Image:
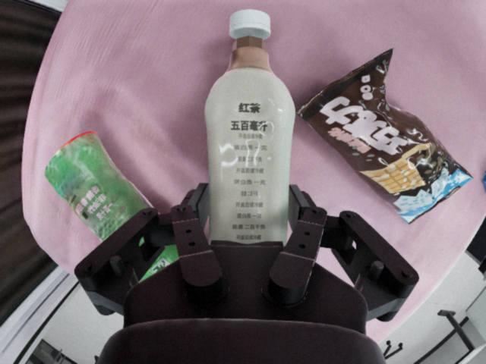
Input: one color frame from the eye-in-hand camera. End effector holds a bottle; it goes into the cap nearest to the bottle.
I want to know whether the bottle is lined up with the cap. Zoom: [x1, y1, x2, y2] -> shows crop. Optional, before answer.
[180, 0, 340, 160]
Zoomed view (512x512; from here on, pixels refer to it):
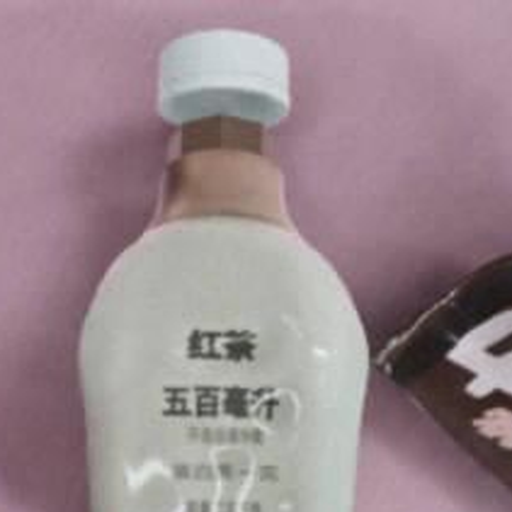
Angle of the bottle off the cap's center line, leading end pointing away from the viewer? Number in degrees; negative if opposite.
14
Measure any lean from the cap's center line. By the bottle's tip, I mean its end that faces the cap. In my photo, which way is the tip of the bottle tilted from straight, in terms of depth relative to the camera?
Away from the camera
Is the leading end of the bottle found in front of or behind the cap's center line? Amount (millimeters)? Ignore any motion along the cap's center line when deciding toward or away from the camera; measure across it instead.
Behind, 3.7 mm
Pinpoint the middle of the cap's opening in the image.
(223, 111)
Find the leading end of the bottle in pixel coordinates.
(222, 142)
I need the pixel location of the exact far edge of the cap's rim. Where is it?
(223, 130)
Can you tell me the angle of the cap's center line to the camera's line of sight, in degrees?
68°
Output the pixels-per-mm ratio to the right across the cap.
4.2
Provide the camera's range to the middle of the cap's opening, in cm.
17.6 cm
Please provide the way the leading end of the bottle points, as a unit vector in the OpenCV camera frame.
[0.01, -1.00, -0.07]
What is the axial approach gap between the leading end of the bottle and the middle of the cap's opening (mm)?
7.1 mm
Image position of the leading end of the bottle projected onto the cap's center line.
(223, 137)
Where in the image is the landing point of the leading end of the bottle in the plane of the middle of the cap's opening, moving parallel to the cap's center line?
(222, 116)
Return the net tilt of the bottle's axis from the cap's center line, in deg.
14°
